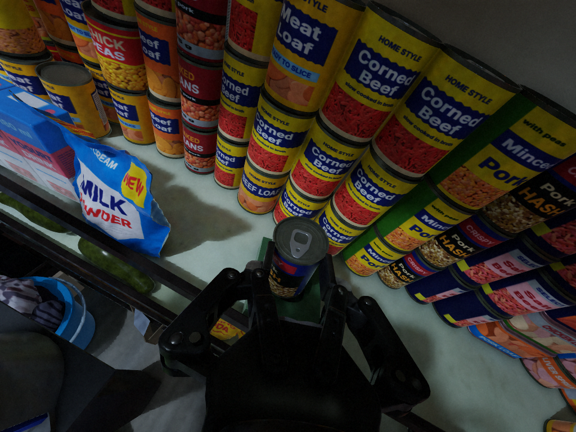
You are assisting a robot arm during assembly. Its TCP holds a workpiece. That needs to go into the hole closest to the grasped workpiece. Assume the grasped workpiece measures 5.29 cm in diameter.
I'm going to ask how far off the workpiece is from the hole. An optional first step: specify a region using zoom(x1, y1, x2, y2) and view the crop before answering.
zoom(220, 220, 340, 340)
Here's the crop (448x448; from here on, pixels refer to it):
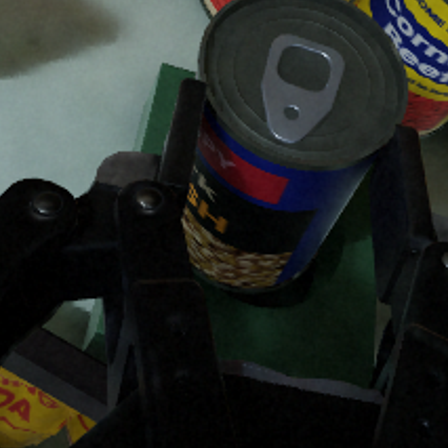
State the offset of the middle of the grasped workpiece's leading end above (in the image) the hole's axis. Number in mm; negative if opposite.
+0.3
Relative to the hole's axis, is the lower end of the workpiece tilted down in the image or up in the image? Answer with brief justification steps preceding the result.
Lower end at [245, 210]
50 mm back along its center line: [277, 132]
If it were straight, that would be at [297, 146]
The difference has a component of 12.0 px up in the image
At about 3.34 px/mm, that's 12.0 / 3.34 = 3.6 mm
Its top leans asin(3.6 / 50) = 4° that way, so its lower end points down in the image
So: down
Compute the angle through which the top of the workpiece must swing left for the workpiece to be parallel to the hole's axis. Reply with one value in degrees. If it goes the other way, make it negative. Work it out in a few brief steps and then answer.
Lower end at [245, 210]
50 mm back along its center line: [277, 132]
If it were straight, that would be at [297, 146]
The difference has a component of 19.1 px left
At about 3.46 px/mm, that's 19.1 / 3.46 = 5.5 mm
Its top leans asin(5.5 / 50) = 6° that way, so its lower end points right
So: -6
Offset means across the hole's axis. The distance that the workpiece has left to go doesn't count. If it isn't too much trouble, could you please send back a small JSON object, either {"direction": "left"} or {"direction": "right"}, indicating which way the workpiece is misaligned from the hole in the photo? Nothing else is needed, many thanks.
{"direction": "left"}
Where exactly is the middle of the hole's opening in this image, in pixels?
[266, 219]
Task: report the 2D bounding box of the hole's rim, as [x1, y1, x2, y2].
[183, 141, 343, 308]
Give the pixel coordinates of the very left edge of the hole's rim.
[183, 210]
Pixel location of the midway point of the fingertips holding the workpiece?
[292, 124]
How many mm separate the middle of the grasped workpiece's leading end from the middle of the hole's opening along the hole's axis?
5.2 mm
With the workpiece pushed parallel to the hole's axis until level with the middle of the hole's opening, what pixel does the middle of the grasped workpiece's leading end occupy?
[240, 216]
